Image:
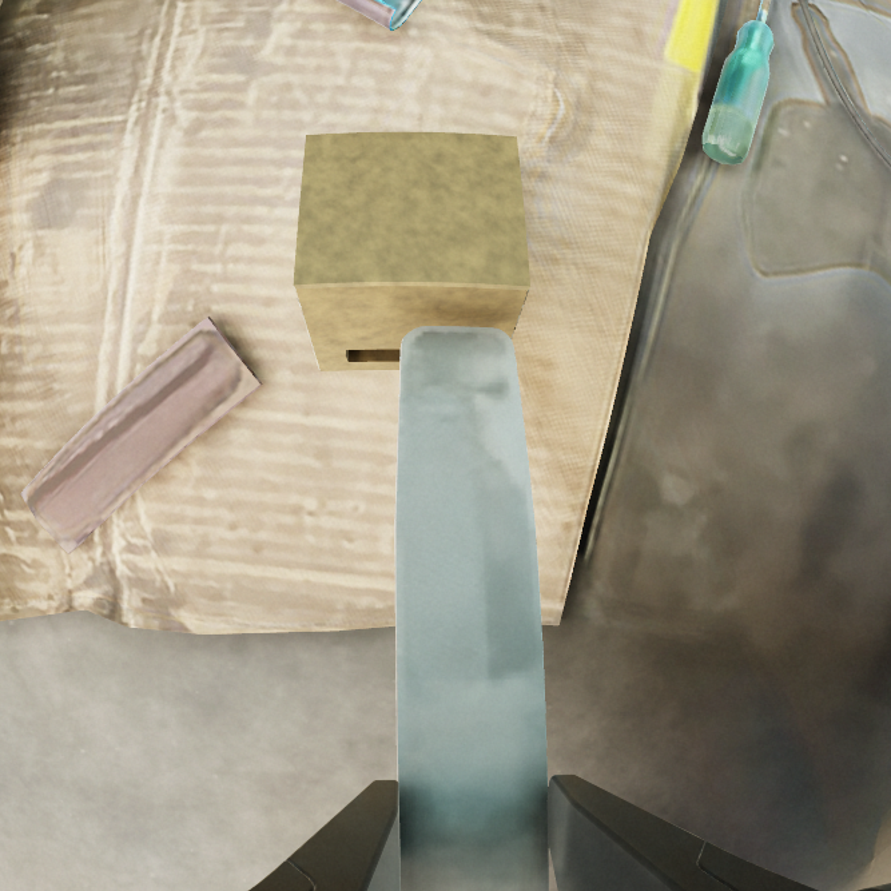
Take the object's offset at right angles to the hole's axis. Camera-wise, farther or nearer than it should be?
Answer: Nearer

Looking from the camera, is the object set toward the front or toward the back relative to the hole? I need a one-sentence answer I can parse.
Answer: It is set toward the front.

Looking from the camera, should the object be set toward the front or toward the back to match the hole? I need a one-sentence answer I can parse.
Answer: It should be set toward the back.

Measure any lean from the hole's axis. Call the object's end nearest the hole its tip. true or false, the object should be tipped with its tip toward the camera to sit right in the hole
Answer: true

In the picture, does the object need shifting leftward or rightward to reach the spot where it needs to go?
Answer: It needs shifting leftward.

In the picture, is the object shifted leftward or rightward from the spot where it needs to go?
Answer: It's shifted rightward.

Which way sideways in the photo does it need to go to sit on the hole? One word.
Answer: left
